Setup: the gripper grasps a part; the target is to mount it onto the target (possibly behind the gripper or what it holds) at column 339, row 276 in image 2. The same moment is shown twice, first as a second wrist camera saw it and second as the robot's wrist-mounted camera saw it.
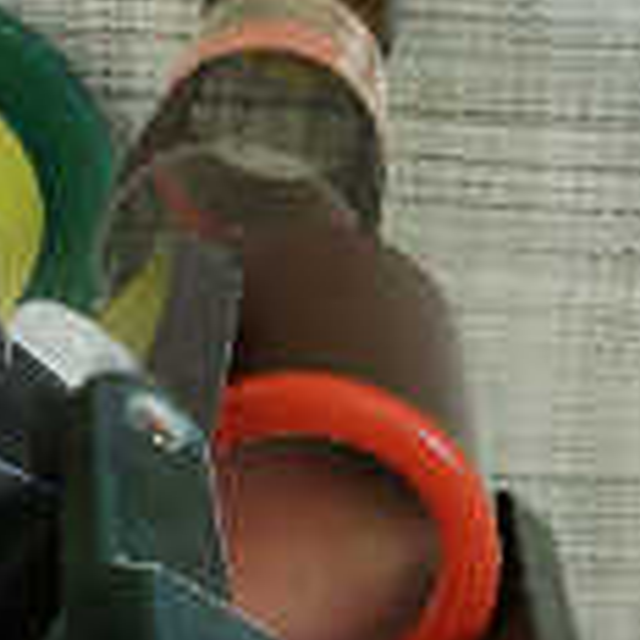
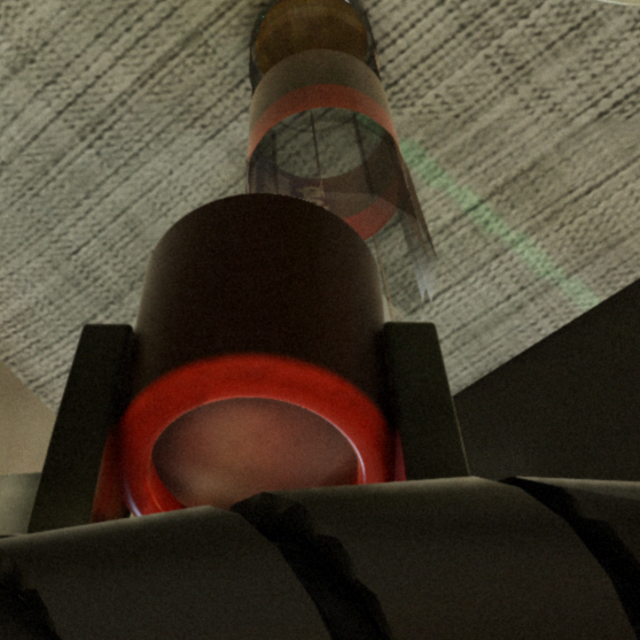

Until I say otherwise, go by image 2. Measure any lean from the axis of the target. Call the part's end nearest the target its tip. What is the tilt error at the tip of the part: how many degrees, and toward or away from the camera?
3.4° toward the camera

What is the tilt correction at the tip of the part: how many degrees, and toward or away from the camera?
3.4° away from the camera

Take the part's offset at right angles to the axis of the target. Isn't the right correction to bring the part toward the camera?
No

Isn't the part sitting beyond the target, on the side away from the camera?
No

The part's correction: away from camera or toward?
Away from the camera.

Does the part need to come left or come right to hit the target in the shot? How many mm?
Right, 12.9 mm
